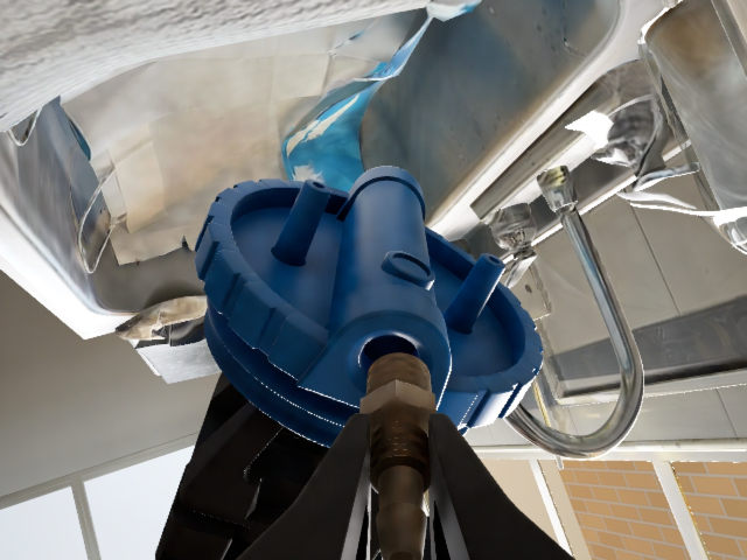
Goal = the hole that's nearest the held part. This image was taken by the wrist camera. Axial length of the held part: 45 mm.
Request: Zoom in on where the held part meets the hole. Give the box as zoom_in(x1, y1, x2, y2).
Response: zoom_in(180, 170, 570, 560)
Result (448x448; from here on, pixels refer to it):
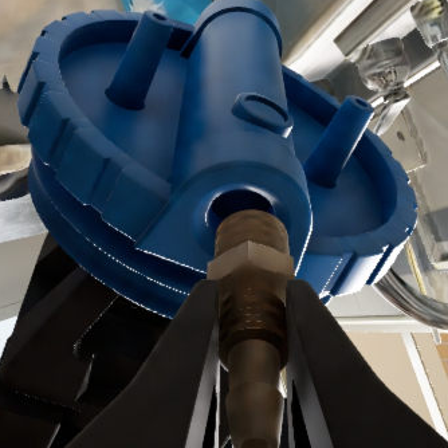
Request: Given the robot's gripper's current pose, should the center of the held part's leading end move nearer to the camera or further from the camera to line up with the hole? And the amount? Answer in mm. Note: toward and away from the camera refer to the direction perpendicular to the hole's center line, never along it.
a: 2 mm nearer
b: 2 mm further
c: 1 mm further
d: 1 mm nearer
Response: b
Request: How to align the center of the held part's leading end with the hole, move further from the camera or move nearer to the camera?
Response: Further
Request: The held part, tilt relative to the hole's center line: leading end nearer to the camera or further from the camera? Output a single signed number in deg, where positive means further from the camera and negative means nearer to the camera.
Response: -2
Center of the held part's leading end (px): (251, 237)
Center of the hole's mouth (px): (240, 224)
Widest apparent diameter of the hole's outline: 88 px
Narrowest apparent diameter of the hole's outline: 73 px
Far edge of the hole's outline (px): (242, 260)
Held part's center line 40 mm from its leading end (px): (255, 419)
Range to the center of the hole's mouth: 14.1 cm
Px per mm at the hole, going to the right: 5.1
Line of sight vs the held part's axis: 38°
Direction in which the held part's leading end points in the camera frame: [0.02, -0.48, 0.88]
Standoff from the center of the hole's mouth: 7 mm
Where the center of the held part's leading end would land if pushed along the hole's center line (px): (250, 214)
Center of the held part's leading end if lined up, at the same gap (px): (241, 247)
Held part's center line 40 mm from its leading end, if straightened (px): (259, 412)
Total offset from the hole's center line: 3 mm
